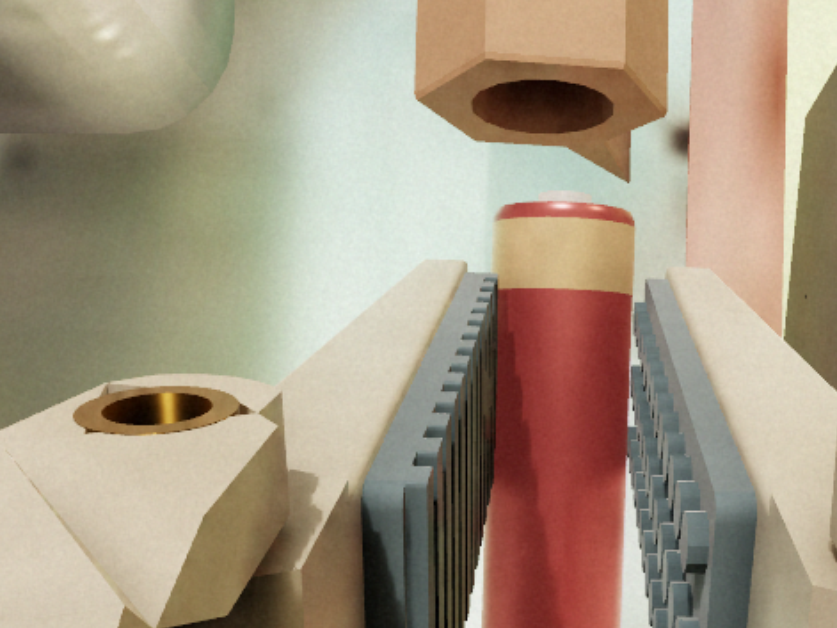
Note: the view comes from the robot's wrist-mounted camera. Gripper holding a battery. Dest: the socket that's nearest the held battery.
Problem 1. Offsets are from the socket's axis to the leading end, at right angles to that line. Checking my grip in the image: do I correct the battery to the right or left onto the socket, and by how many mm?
Left, 2.4 mm
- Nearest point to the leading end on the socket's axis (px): (540, 210)
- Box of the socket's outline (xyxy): [470, 79, 613, 133]
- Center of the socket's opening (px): (542, 108)
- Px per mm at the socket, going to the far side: 3.6
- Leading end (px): (565, 195)
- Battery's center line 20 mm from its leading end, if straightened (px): (561, 398)
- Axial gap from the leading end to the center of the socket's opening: 10.7 mm
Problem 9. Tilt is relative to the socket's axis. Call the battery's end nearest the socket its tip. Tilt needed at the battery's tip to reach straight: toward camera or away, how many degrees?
Away, 8°
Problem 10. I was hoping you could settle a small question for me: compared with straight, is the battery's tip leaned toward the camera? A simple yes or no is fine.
Yes
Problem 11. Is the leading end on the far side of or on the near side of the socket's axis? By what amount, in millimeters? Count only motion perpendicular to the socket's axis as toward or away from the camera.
5.4 mm to the near side
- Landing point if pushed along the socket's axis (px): (566, 88)
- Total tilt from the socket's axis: 8 deg
